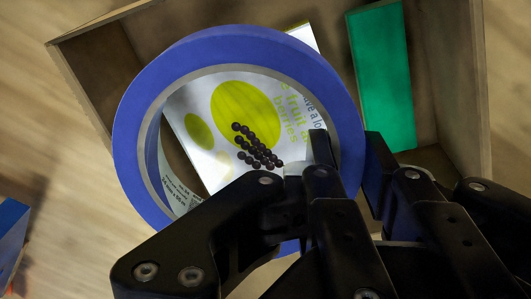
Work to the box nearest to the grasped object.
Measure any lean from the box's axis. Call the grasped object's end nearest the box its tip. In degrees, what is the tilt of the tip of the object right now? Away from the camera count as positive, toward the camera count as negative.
+4°
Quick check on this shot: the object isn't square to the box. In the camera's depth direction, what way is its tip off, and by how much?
Away from the camera, 4°
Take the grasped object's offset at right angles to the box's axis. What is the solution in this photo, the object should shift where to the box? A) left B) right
B
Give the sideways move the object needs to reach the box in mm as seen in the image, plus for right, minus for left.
+22.8 mm
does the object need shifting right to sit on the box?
yes
